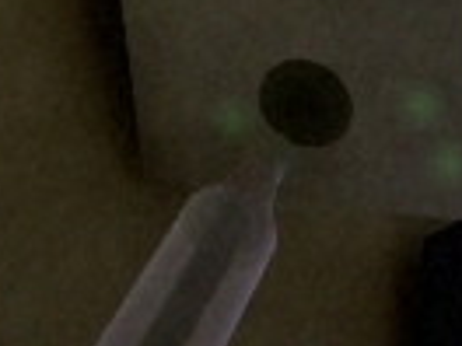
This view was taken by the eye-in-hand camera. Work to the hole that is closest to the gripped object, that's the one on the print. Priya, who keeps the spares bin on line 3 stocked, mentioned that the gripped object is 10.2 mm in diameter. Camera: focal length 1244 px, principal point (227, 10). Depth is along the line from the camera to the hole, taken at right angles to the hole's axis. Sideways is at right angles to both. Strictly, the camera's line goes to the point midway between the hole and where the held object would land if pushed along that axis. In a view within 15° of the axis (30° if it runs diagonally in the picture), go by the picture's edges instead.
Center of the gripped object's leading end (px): (272, 151)
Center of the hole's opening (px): (304, 104)
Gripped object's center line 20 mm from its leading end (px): (217, 249)
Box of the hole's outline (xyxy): [258, 59, 352, 147]
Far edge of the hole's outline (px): (281, 137)
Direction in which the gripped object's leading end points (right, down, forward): [0.31, -0.40, 0.86]

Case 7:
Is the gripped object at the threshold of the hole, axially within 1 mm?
No
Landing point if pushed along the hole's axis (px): (307, 101)
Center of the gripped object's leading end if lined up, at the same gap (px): (270, 153)

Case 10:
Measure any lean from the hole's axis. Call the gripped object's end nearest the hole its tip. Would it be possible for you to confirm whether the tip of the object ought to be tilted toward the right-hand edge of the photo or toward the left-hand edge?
It ought to be tilted toward the right-hand edge.

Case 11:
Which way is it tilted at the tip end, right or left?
left

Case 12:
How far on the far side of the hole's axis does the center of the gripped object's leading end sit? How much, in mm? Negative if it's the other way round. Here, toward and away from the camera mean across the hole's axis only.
-0.5
